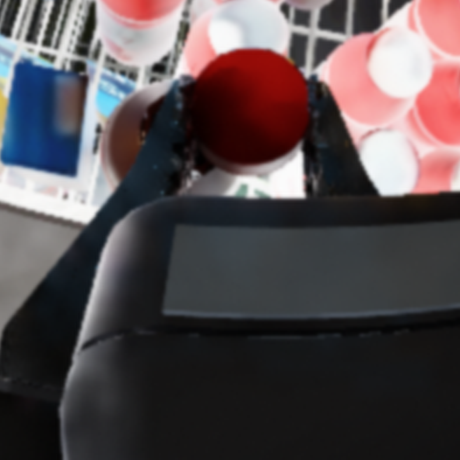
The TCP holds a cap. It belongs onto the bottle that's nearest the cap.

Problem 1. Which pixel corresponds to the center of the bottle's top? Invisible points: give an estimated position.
(187, 128)

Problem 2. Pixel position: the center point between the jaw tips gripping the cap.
(250, 89)

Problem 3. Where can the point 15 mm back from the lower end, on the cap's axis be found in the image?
(251, 105)

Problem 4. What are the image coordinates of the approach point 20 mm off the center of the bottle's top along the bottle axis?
(195, 113)

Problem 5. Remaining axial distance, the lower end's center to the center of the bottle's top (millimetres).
Can't tell exactly from nearly end-on: probably 0 to 17 mm. A side view would help.

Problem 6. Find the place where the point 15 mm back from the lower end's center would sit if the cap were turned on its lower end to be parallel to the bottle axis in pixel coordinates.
(263, 105)

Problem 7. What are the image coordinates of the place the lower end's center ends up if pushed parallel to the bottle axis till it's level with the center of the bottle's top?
(240, 126)

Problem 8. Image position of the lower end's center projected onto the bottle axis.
(192, 118)

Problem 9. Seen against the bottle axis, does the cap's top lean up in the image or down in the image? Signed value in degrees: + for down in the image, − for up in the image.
0.0

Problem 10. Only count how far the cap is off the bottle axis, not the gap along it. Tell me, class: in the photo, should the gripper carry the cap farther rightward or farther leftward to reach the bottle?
It should carry it farther leftward.

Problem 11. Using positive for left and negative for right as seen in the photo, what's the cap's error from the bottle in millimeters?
-15 mm

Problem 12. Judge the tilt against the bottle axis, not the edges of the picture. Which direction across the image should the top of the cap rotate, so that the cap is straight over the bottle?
Right

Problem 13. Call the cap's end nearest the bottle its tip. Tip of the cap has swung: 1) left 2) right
2
